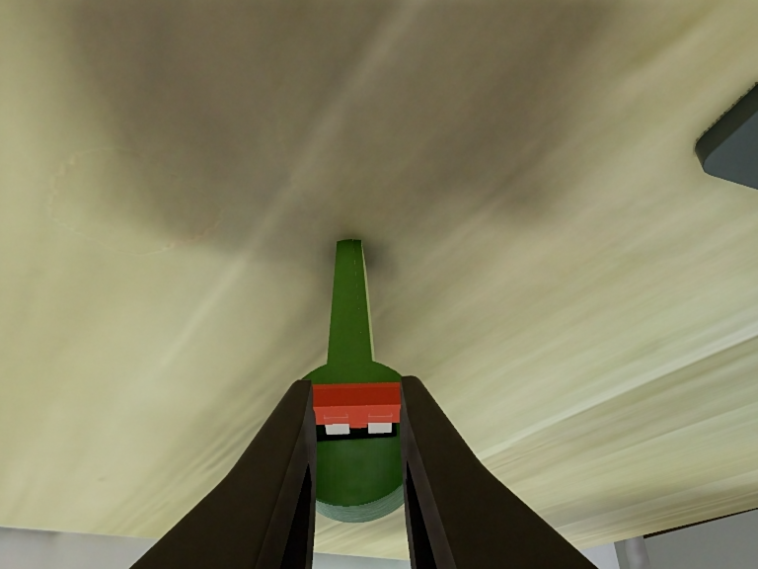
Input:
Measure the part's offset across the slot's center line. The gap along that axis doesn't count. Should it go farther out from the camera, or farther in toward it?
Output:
Farther out from the camera, 2 mm.
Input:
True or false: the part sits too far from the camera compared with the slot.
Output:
False
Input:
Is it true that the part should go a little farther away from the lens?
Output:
Yes
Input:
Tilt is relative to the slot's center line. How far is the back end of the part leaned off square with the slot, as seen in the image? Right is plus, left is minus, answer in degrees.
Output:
4.6°
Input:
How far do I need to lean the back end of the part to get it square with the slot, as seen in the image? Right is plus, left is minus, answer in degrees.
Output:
-4.6°
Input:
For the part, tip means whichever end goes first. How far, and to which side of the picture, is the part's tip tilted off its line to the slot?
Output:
4.6° to the left
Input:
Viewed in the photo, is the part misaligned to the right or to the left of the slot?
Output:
Right
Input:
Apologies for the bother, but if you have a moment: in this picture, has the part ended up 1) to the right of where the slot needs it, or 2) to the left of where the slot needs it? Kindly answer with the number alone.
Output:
1
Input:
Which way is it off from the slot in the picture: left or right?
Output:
Right
